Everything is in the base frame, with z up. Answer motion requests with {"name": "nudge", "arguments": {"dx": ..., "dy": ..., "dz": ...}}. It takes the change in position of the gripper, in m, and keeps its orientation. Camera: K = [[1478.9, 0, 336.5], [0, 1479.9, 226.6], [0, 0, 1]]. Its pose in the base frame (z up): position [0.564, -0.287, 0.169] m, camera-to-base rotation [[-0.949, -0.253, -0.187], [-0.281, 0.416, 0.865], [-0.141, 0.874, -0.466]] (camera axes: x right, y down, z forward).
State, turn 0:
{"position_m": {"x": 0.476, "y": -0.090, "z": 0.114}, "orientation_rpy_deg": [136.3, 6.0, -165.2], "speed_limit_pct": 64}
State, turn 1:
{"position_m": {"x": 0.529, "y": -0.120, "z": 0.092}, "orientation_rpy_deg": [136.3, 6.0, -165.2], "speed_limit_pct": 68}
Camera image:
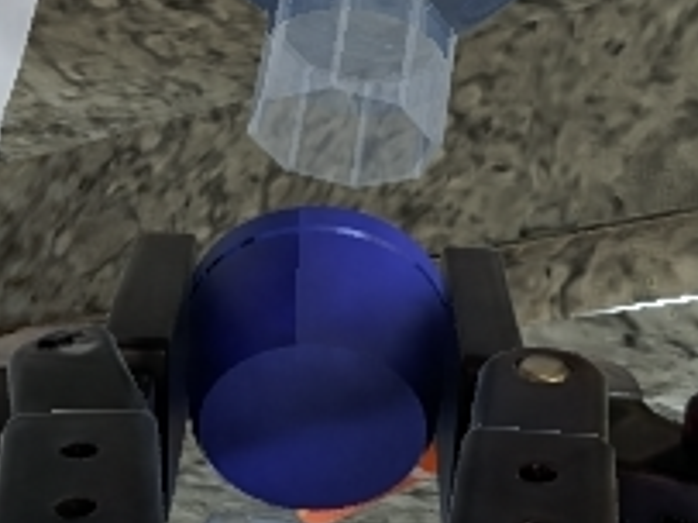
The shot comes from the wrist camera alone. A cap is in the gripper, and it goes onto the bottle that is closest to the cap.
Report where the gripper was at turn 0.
{"x": 0.476, "y": -0.090, "z": 0.114}

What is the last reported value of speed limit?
68%

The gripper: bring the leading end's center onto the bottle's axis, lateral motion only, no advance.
{"name": "nudge", "arguments": {"dx": 0.000, "dy": 0.003, "dz": 0.000}}
